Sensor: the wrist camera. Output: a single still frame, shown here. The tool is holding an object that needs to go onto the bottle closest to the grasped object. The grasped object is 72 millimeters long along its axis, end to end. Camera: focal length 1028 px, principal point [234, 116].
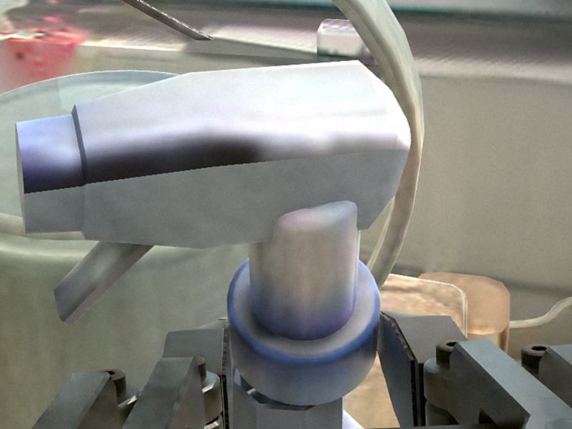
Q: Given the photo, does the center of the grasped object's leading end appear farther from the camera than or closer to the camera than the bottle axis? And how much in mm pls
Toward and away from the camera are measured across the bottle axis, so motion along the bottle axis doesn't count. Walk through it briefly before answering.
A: Leading end at [303, 339], bottle at [286, 370]
Gap along the axis ≈ 6.4 mm
Pushed straight on, it lands at [303, 362]
Its miss has a component of 7.2 px farther from the camera
Scale that way ≈ 2.99 px/mm
Offset = 7.2 / 2.99 = 2.4 mm
Answer: farther, 2.4 mm
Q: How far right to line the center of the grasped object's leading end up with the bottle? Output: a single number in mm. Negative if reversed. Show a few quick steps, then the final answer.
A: Leading end at [303, 339], bottle at [286, 370]
Gap along the axis ≈ 6.4 mm
Pushed straight on, it lands at [303, 362]
Its miss has a component of 17.0 px right
Scale that way ≈ 4.52 px/mm
Offset = 17.0 / 4.52 = 3.8 mm
Answer: -3.8
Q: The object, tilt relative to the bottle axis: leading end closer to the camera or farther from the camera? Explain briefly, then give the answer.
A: If it were straight, the object would be seen about 51° from end-on
It's seen about 34° from end-on
Its top leans 51 - 34 = 17° closer to the camera, so its leading end points farther from the camera
Answer: farther
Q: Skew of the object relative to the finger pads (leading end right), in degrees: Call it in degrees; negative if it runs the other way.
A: 0
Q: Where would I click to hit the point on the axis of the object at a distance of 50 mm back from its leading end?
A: [303, 186]
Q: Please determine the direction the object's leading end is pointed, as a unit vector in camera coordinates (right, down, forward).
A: [0.04, 0.72, 0.69]
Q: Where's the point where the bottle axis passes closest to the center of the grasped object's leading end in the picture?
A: [286, 346]
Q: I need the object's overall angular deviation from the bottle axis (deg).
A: 17 degrees
